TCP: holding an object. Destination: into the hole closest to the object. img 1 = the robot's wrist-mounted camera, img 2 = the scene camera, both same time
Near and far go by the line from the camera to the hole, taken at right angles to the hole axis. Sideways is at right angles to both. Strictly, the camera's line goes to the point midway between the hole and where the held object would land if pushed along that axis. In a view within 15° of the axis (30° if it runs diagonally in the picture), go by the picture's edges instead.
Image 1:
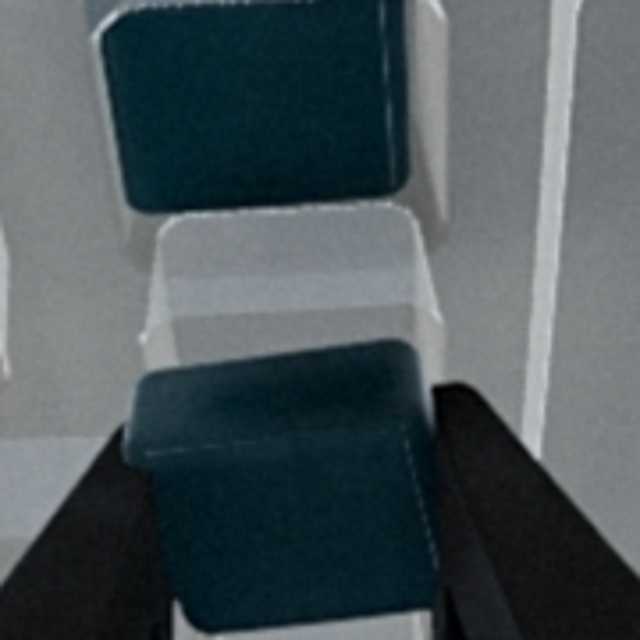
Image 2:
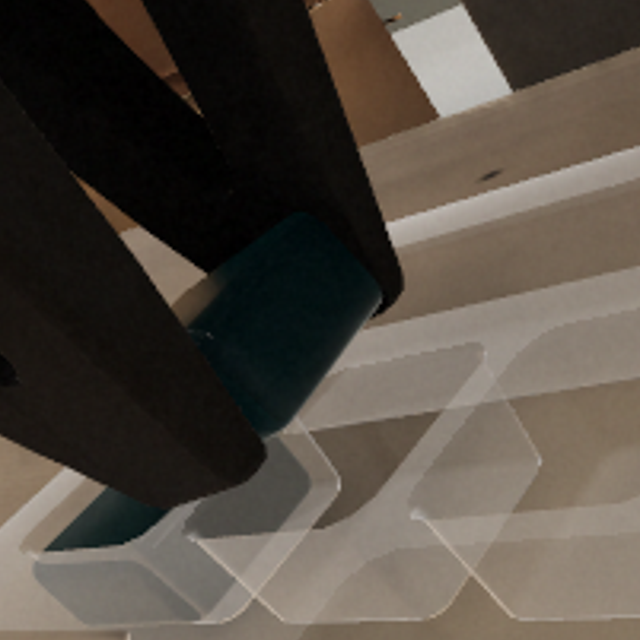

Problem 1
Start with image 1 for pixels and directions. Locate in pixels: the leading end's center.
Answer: (299, 445)
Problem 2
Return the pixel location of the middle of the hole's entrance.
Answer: (298, 414)
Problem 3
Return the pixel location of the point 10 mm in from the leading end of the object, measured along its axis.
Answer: (297, 543)
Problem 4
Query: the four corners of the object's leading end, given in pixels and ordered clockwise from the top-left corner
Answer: (130, 359), (415, 320), (457, 520), (197, 553)
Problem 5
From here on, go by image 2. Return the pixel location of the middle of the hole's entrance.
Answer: (334, 438)
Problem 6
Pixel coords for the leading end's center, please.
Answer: (277, 396)
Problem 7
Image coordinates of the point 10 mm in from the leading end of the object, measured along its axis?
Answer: (183, 308)
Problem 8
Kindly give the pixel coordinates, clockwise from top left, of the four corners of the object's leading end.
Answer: (266, 366), (403, 281), (290, 435), (145, 515)
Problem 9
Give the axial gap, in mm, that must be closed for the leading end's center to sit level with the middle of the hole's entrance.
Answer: 5.1 mm
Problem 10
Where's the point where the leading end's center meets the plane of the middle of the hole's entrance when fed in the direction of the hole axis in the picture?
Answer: (314, 441)
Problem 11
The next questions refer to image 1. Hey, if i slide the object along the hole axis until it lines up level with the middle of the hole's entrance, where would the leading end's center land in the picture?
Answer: (297, 392)
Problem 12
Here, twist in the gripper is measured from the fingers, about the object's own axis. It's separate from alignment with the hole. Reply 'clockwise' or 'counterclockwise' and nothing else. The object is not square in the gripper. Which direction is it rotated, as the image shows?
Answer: counterclockwise
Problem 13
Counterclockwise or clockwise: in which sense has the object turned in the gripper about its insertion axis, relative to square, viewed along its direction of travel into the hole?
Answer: Counterclockwise
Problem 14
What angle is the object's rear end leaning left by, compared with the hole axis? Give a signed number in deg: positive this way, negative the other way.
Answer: 3
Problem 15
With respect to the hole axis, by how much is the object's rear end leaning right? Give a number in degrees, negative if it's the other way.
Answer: -3
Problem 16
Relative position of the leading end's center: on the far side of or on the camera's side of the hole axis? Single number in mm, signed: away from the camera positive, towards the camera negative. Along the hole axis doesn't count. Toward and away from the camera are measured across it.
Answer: -2.7
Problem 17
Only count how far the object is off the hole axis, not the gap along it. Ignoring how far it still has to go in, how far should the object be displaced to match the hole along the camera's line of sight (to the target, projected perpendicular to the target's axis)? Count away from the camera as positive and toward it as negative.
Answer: +2.7 mm
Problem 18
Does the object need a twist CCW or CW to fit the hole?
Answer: It needs a 9° twist CW.
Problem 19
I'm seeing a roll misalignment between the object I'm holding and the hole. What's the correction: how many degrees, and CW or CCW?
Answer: 9° CW
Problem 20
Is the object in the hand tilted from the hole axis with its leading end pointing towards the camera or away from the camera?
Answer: Away
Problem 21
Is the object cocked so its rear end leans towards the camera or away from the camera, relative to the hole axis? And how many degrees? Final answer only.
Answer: 10 deg towards
